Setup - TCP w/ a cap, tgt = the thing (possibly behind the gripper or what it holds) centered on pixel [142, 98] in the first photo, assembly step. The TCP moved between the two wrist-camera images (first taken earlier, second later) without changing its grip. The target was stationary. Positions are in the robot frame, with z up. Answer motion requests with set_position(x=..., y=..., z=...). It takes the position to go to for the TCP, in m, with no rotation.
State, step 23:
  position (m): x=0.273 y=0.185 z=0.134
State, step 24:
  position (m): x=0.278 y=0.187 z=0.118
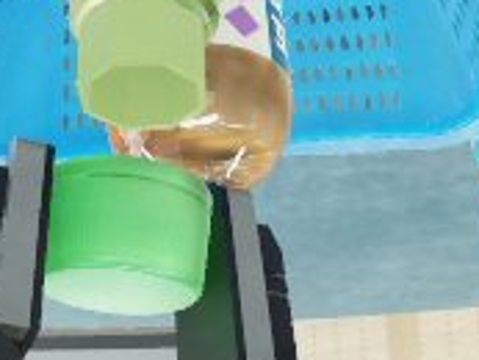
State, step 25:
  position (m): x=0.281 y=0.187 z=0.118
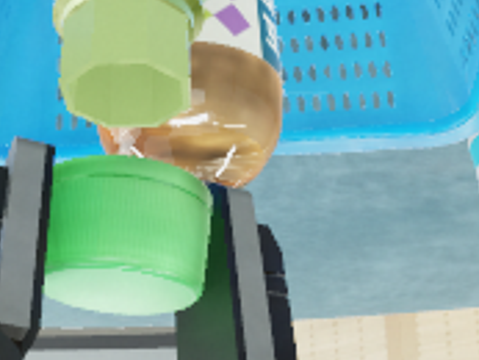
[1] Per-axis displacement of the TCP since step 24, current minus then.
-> x=0.003 y=0.000 z=0.000
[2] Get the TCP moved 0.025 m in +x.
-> set_position(x=0.306, y=0.187, z=0.118)
